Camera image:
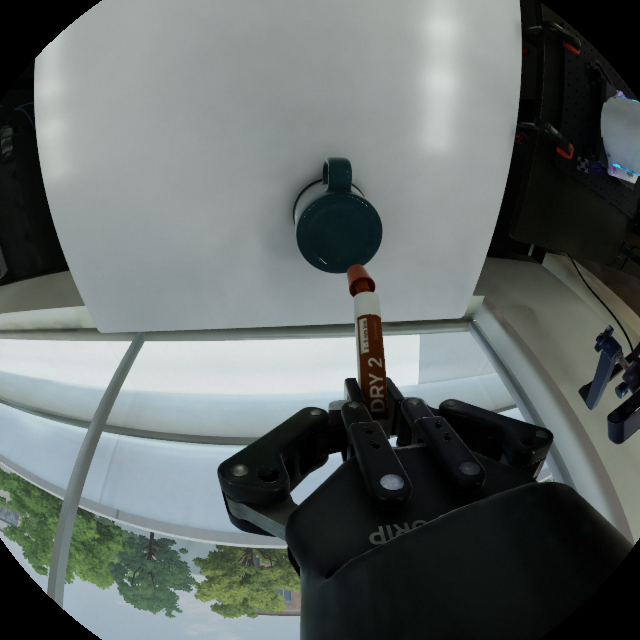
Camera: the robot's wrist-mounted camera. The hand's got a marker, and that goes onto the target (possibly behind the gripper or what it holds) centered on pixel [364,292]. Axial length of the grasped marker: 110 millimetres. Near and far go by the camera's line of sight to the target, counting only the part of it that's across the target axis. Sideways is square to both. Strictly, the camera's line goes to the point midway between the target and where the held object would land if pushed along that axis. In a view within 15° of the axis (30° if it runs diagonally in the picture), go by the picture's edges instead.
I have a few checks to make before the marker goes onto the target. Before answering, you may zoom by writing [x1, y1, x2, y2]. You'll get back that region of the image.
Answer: [310, 260, 410, 360]
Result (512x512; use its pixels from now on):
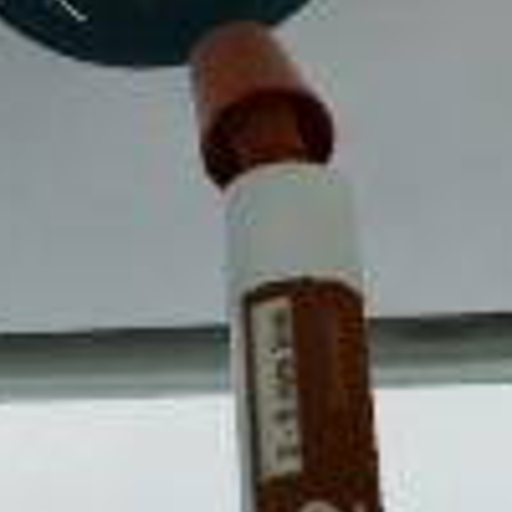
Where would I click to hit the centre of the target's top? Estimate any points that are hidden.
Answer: (277, 167)
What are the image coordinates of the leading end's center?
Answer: (286, 195)
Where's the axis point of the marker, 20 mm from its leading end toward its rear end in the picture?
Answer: (299, 333)
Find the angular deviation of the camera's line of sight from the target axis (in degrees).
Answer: 35
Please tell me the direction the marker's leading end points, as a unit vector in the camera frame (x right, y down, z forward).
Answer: [0.00, -0.89, 0.46]
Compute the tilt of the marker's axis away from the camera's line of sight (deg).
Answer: 59
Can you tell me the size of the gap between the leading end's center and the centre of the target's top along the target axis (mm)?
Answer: 4.6
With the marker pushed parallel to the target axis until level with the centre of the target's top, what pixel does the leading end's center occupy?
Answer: (278, 176)
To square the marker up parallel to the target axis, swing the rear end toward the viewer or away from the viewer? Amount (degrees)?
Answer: 21 degrees toward
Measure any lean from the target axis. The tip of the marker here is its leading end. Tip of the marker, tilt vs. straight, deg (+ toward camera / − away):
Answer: 21°
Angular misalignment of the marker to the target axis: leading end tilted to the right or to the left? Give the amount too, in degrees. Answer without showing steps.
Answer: 13 degrees right
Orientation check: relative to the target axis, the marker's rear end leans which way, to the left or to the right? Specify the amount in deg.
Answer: 13 degrees left
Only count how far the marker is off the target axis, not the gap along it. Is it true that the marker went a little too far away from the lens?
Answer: Yes
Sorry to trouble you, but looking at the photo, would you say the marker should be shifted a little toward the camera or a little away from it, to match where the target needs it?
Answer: toward
